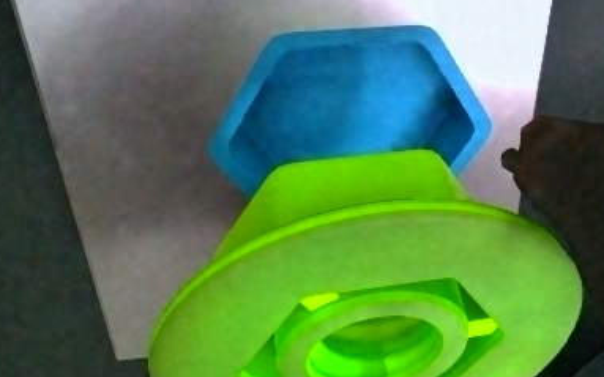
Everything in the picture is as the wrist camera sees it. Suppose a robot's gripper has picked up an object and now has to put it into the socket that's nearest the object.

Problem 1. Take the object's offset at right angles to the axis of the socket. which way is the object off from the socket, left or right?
left
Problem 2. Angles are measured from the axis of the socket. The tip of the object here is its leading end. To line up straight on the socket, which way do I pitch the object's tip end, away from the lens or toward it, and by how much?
Away from the lens, 7.2°
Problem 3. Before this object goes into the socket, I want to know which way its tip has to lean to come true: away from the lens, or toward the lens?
Away from the lens
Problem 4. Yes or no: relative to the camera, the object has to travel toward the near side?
Yes
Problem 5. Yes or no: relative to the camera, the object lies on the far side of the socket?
Yes
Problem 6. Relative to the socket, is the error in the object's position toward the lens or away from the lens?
Away from the lens
